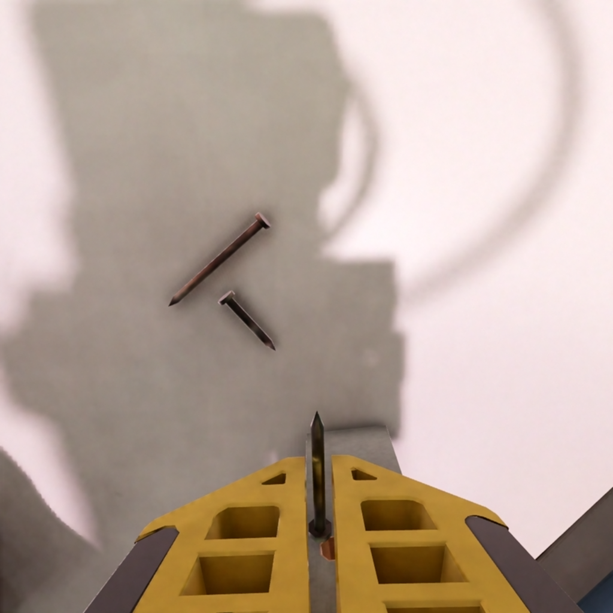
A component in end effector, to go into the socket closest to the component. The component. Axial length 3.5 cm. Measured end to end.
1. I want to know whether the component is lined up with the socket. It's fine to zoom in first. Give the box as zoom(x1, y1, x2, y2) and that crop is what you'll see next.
zoom(210, 380, 410, 580)
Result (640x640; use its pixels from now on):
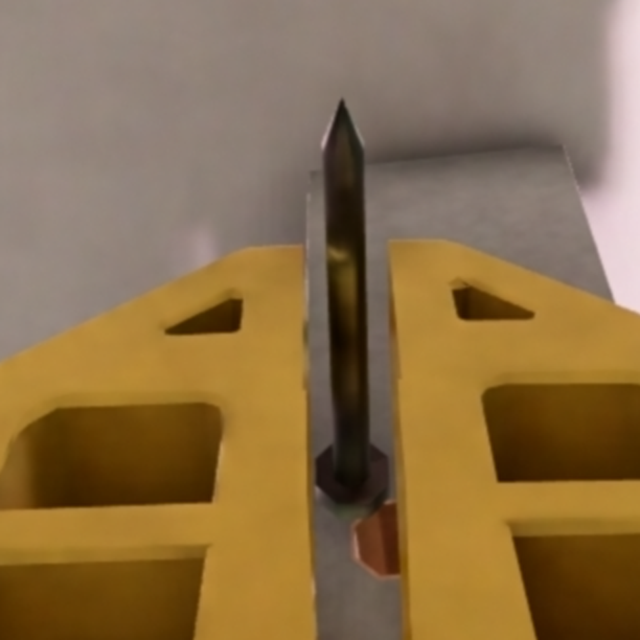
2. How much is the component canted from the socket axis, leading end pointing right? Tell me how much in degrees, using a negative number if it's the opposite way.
-5
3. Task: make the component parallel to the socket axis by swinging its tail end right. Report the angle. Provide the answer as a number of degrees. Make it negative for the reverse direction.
-5
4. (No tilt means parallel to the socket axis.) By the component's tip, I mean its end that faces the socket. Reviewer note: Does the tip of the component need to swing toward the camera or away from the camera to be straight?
The tip needs to swing 5° toward the camera.
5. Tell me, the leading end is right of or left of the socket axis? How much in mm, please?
Left, 2.7 mm
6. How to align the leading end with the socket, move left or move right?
Right
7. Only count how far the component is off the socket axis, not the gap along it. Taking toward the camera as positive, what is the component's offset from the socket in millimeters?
1.5 mm
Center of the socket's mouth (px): x=395, y=537
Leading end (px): x=352, y=485
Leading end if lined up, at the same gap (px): x=385, y=463
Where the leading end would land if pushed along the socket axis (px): x=363, y=560
